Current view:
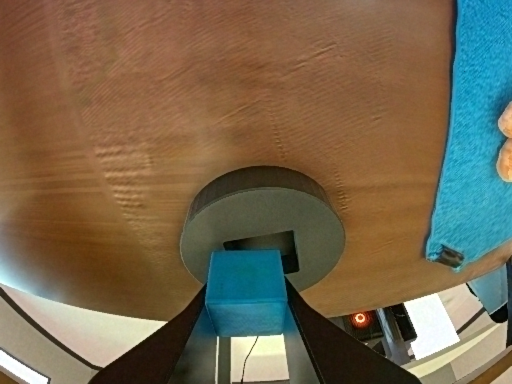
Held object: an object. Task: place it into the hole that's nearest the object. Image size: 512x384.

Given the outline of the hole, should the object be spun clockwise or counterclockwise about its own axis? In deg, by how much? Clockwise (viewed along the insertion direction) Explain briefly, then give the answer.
Across its leading end, its midline runs from (215, 271) to (278, 269)
Matched to the hole, that would run from (216, 274) to (278, 265)
So it's rolled about 10° clockwise
=> Counterclockwise, 10°
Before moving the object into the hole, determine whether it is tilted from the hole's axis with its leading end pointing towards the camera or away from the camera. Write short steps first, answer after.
If it were straight, the object would be seen about 53° from end-on
It's seen about 47° from end-on
Its tail end leans 53 - 47 = 6° towards the camera, so its leading end points away from the camera
=> Away
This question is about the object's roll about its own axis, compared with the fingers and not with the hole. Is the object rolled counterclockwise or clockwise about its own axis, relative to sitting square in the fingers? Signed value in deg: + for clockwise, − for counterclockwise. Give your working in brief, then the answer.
Across its leading end, its midline runs from (215, 271) to (278, 269)
Square in the fingers, that would run from (215, 271) to (278, 268)
So it's rolled about 1° clockwise
=> 1
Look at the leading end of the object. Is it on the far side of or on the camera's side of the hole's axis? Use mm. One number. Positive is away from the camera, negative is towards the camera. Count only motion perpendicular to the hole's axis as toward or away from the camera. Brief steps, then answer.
Leading end at (247, 270), hole at (264, 258)
Gap along the axis ≈ 9.0 mm
Pushed straight in, it lands at (246, 256)
Its miss has a component of 3.0 px towards the camera
Scale that way ≈ 1.27 px/mm
Offset = 3.0 / 1.27 = 2.4 mm
=> -2.4
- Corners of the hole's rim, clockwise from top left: (221, 242), (295, 229), (300, 271), (239, 281)
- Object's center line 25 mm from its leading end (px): (247, 314)
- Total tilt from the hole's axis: 5°
